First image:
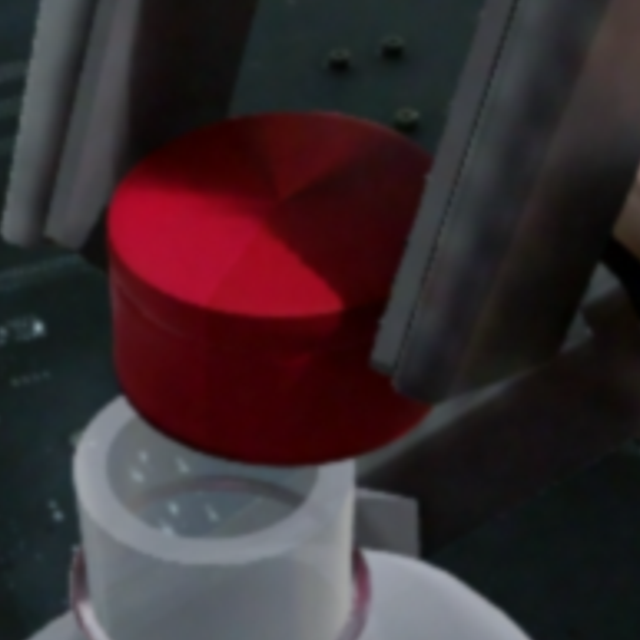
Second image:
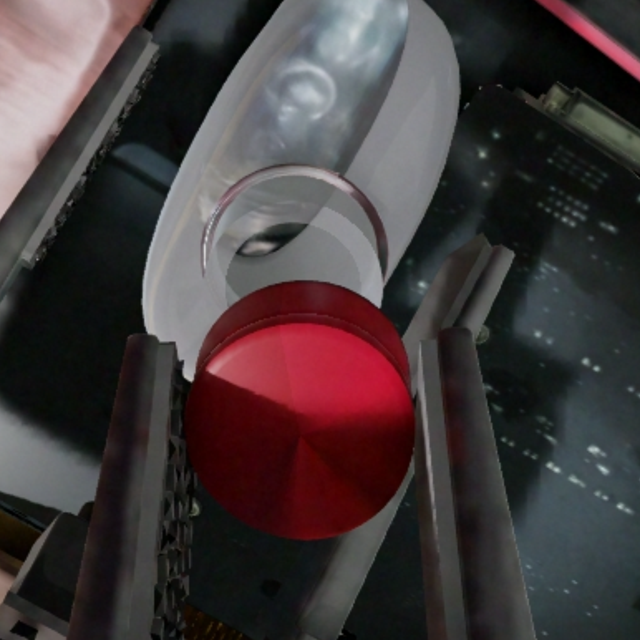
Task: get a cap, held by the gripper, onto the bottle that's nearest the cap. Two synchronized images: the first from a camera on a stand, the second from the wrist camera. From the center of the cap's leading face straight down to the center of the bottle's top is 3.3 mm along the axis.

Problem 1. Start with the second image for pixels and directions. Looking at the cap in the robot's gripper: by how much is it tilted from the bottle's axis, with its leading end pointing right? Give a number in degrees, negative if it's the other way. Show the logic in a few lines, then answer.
Leading end at (303, 384)
10 mm back along its center line: (302, 411)
If it were straight, that would be at (303, 411)
The difference has a component of 1.5 px left
At about 7.58 px/mm, that's 1.5 / 7.58 = 0.2 mm
Its rear end leans asin(0.2 / 10) = 1° that way, so its leading end points right
Answer: 1
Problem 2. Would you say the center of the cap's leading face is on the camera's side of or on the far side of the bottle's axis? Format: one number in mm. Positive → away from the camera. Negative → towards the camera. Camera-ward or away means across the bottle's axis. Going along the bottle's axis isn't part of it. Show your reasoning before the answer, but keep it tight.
The second image: leading end at (303, 384), bottle at (292, 288)
The first image: leading end at (277, 351), bottle at (210, 462)
Let g be the gap along the axis, d the offset away from the second image's camera, and s the offset to the right in the second image
s ≈ 1.8 mm
In the second image it looks 13.3 mm out along the axis: 0.29 g + 0.96 d - 0.02 s = 13.3
In the first image it looks 10.3 mm out along the axis: 0.7 g + 0.56 d + 0.45 s = 10.3
Solving: g = 3.2 mm, d = 12.9 mm
Answer: 12.9
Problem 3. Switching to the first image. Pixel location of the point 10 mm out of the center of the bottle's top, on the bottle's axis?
(206, 383)
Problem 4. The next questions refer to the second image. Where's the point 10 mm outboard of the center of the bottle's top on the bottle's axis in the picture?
(292, 310)
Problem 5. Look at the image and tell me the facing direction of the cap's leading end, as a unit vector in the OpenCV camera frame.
[0.06, -0.27, 0.96]
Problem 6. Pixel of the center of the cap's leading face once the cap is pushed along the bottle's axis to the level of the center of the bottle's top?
(303, 376)
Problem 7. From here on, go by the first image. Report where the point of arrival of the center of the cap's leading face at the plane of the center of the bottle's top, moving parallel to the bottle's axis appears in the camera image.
(277, 376)
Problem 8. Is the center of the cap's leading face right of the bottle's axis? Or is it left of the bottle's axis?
Right
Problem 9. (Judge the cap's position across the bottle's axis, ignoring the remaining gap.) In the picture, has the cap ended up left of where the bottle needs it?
No
